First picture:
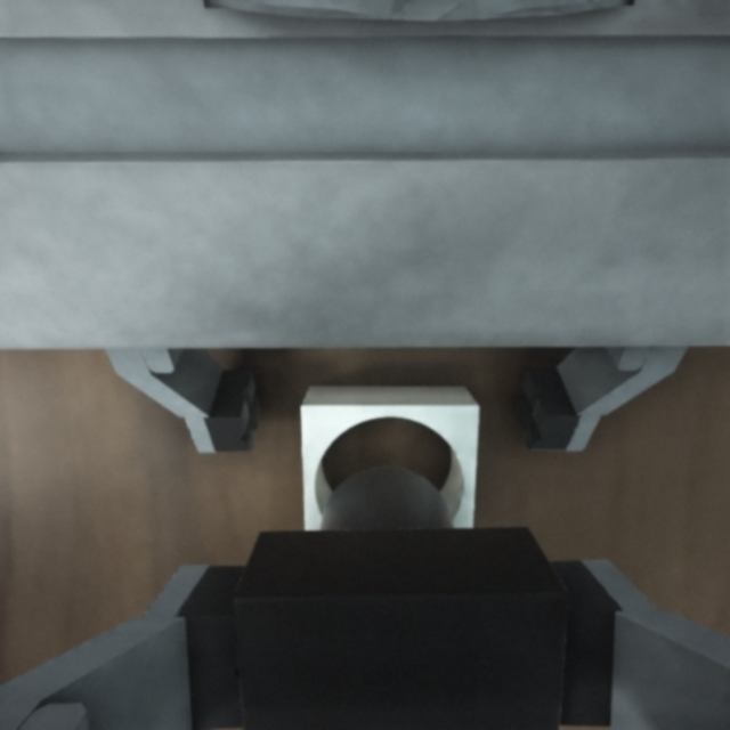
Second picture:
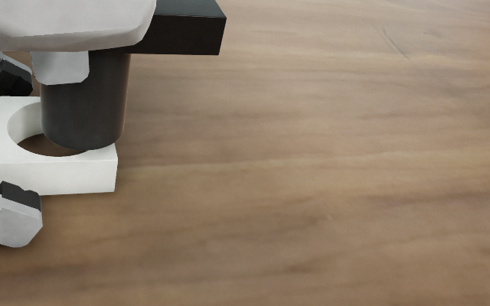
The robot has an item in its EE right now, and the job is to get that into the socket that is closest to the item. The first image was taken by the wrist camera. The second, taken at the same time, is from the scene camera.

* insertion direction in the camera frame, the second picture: [-0.24, 0.76, 0.60]
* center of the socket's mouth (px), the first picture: x=389, y=487

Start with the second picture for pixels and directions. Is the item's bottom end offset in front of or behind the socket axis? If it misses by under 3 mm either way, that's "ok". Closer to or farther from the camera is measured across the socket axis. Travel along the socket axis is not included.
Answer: ok

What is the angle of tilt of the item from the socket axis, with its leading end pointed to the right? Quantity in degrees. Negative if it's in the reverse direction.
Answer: 1

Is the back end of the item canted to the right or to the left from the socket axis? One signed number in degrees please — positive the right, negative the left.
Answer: -1
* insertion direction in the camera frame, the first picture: [0.00, -0.22, 0.98]

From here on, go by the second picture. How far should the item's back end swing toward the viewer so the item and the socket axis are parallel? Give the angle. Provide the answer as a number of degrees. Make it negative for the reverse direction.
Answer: -1

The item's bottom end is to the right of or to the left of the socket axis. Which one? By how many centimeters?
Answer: right, 1.12 cm
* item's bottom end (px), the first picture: x=385, y=526
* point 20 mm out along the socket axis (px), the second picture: x=58, y=89
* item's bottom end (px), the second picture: x=83, y=125
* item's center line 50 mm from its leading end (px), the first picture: x=395, y=672
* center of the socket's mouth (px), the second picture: x=57, y=126
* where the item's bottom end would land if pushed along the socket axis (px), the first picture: x=385, y=524
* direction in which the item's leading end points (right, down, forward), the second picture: [-0.22, 0.76, 0.61]
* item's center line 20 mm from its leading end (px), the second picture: x=84, y=88
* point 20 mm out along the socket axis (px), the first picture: x=393, y=526
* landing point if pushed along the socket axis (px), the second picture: x=83, y=128
